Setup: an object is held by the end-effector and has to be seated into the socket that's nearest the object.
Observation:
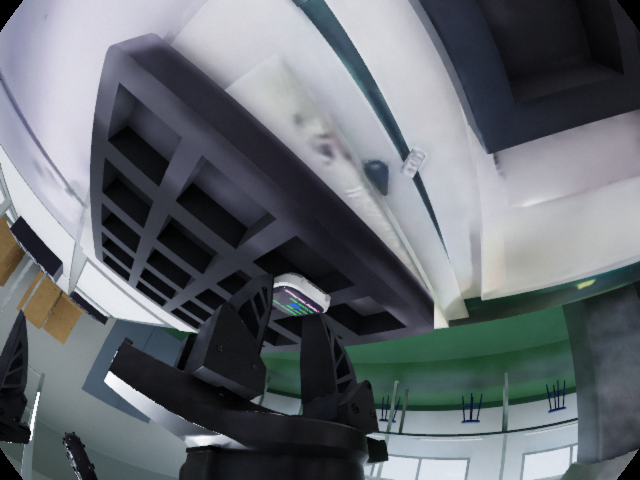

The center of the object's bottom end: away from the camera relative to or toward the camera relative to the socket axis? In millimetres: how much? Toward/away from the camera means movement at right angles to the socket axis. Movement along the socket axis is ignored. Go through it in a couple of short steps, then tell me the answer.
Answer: Leading end at [296, 288], socket at [301, 273]
Gap along the axis ≈ 14.8 mm
Pushed straight in, it lands at [302, 270]
Its miss has a component of 2.7 px toward the camera
Scale that way ≈ 0.78 px/mm
Offset = 2.7 / 0.78 = 3.5 mm
Final answer: Toward, 3.5 mm
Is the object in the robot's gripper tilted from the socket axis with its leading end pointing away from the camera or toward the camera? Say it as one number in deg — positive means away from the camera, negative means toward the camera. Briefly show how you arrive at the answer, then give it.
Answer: If it were straight, the object would be seen about 61° from end-on
It's seen about 66° from end-on
Its back end leans 66 - 61 = 5° away from the camera, so its leading end points toward the camera
Final answer: -5
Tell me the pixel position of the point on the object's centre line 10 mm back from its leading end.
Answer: [290, 301]
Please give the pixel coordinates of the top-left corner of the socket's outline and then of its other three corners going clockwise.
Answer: [251, 261], [296, 235], [356, 285], [306, 300]
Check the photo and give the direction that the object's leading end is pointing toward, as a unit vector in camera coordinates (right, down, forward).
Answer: [0.31, -0.75, 0.58]
